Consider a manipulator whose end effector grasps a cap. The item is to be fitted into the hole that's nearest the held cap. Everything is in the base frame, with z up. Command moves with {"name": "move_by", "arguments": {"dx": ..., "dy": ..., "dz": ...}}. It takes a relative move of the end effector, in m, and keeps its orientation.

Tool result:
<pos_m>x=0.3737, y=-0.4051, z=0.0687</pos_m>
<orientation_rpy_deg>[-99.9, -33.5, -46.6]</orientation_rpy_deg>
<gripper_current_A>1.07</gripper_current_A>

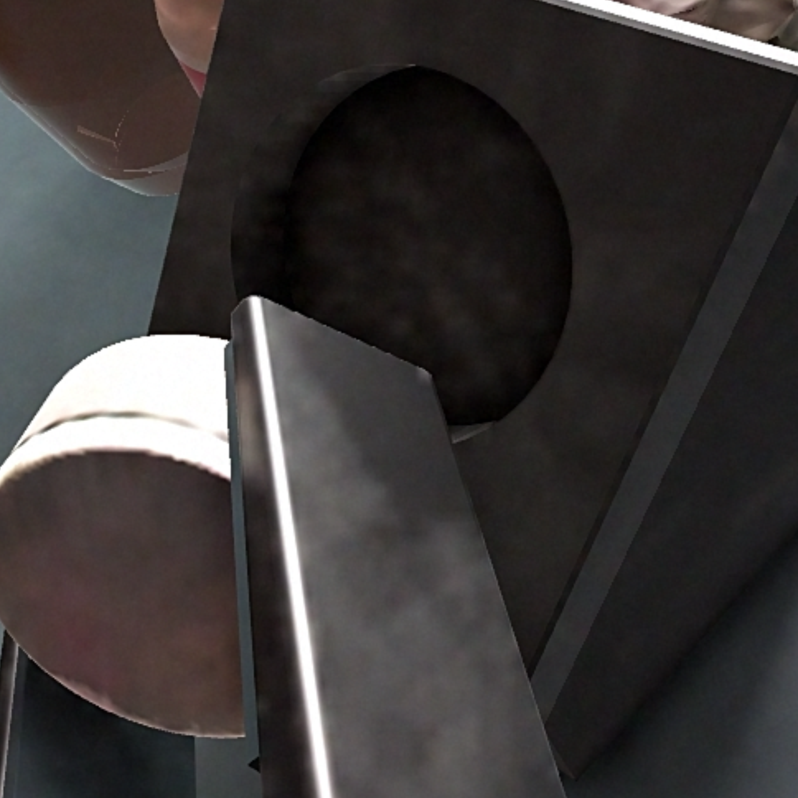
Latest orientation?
[-99.9, -33.5, -46.6]
